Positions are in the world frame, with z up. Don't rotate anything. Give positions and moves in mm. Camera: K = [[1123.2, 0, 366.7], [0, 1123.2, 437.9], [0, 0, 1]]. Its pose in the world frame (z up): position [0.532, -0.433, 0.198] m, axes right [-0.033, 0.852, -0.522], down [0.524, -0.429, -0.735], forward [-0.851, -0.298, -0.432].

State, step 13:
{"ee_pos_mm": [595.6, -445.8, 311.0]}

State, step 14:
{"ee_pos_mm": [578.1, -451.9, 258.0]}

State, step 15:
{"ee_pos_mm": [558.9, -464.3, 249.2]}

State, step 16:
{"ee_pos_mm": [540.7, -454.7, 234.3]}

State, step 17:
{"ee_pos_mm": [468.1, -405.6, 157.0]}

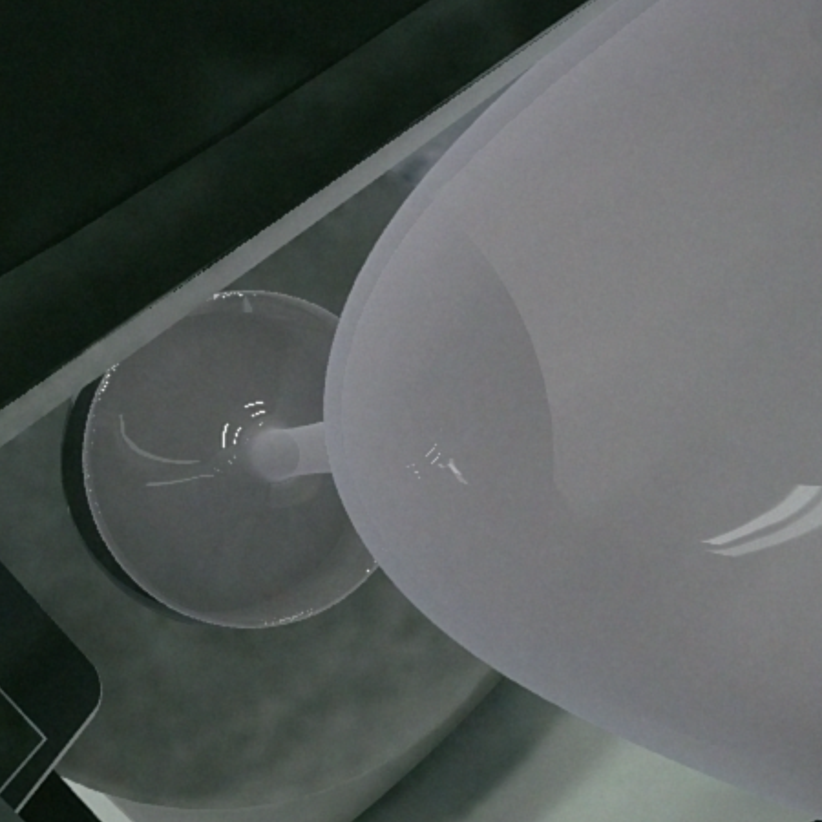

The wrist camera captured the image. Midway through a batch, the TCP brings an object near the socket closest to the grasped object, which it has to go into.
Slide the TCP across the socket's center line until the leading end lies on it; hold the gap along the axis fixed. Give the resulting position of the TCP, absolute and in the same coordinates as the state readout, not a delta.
[469.0, -408.3, 159.1]

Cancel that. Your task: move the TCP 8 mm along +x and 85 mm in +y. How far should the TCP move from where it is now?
[8.0, 85.0, 0.0]
